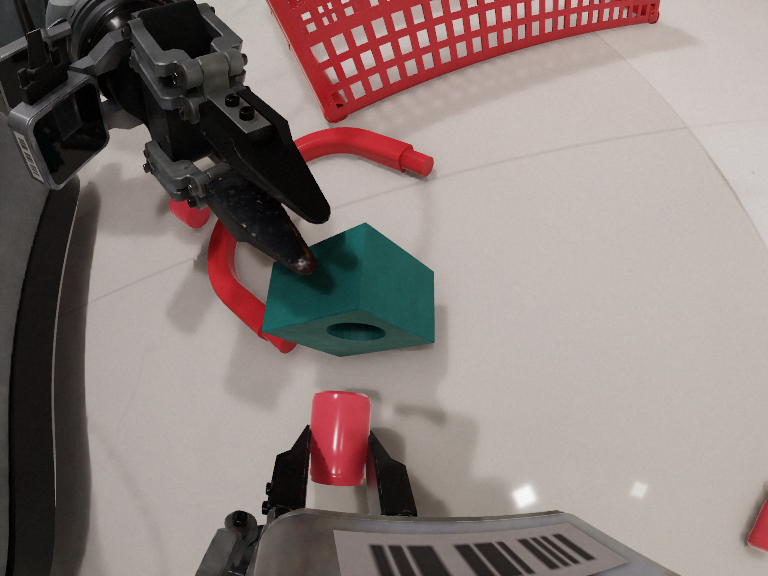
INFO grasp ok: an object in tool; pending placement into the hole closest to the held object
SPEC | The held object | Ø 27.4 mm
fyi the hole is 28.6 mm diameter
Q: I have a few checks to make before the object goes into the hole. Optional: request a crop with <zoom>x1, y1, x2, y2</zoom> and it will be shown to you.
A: <zoom>230, 290, 460, 520</zoom>
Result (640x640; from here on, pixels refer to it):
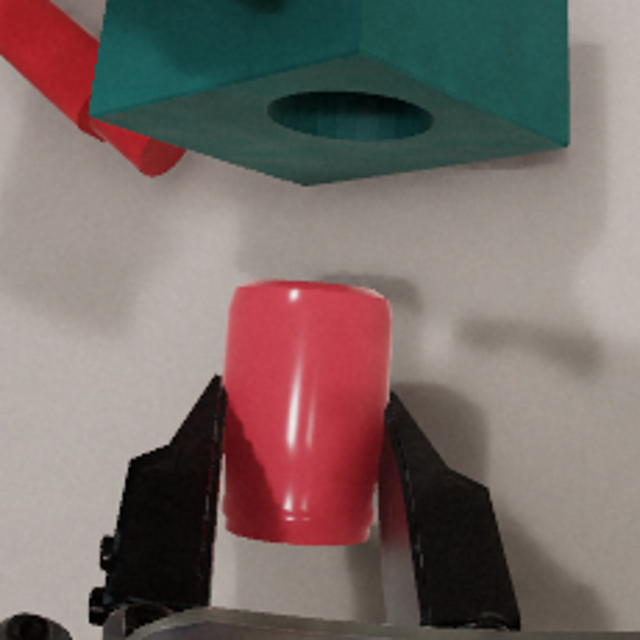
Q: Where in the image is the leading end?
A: (312, 286)
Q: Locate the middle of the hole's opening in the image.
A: (350, 117)
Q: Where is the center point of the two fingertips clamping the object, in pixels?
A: (302, 393)
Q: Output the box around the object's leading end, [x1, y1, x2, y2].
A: [235, 277, 389, 294]
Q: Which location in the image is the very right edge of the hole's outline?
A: (434, 123)
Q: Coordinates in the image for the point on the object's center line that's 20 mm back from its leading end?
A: (304, 404)
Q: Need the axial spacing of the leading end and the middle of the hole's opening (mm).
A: 29
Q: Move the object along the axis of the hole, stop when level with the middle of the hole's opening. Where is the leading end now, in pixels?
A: (323, 124)
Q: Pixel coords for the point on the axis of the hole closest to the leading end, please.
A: (339, 284)
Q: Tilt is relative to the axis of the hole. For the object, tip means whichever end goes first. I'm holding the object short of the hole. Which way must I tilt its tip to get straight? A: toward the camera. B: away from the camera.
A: B
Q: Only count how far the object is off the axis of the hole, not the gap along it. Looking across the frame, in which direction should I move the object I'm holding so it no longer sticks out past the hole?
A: To the right.
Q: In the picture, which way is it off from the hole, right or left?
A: left
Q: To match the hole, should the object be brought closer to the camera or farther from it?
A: Closer
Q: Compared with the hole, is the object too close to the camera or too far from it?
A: Too far
